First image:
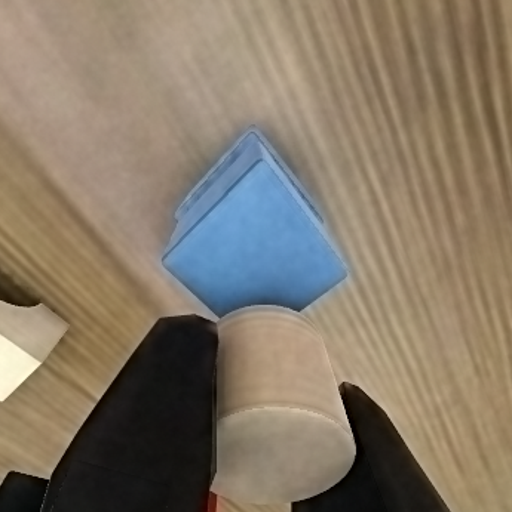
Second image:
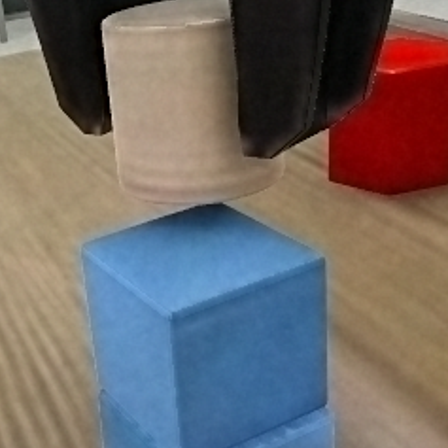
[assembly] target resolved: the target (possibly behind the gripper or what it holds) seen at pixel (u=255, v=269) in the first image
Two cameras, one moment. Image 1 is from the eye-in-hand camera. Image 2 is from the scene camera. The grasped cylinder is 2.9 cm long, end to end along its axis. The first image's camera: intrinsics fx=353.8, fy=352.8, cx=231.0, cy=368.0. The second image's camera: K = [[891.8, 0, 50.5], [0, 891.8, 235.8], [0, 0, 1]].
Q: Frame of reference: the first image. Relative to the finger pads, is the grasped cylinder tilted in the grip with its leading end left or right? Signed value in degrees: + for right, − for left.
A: 0
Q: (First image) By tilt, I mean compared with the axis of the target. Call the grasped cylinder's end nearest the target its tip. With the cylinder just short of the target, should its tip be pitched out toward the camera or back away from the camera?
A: Back away from the camera
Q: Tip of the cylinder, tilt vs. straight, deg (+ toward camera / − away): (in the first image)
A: 3°
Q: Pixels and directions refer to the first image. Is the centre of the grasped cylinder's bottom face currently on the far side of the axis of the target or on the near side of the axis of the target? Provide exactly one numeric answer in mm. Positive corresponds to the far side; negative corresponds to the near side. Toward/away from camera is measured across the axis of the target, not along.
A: 20
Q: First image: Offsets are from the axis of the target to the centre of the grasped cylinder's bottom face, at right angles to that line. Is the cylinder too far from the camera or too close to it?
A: Too far from the camera, by 20 mm.
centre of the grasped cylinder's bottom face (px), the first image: [261, 356]
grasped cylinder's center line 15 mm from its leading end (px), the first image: [265, 403]
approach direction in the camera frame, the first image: [0.03, -0.62, 0.79]
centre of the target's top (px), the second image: [195, 247]
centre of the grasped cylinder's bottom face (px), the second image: [200, 177]
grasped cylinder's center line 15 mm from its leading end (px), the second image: [194, 94]
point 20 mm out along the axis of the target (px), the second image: [187, 128]
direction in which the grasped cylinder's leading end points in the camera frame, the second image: [0.14, 0.92, 0.37]
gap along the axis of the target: 4 mm
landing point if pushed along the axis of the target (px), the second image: [202, 197]
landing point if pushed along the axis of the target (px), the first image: [260, 347]
